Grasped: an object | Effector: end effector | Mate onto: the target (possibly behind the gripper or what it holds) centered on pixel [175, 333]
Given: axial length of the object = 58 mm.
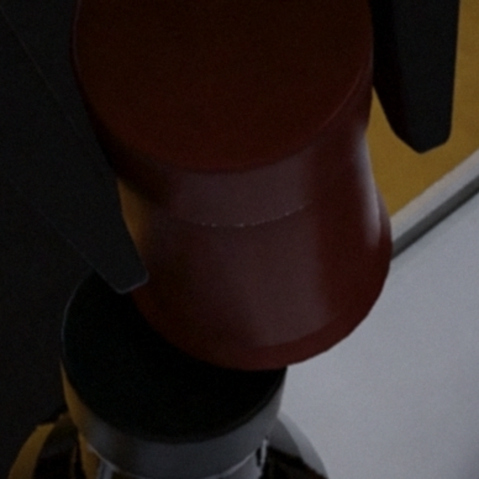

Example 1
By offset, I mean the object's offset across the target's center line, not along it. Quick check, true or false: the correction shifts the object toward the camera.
True
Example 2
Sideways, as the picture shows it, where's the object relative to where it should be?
Too far right
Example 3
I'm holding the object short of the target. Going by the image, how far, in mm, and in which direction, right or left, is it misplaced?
10.4 mm, right
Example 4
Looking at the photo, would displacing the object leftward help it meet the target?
Yes
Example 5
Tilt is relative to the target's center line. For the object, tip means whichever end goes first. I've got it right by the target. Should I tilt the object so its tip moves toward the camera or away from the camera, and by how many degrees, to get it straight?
Tip toward the camera, 7.2°
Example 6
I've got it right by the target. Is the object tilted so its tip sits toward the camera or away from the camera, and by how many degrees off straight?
Tip away from the camera, 7.2°
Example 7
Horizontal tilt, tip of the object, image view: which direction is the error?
Right
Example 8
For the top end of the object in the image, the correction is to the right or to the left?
right
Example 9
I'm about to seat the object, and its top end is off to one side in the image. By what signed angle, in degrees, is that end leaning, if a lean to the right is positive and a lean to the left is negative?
-6.8°
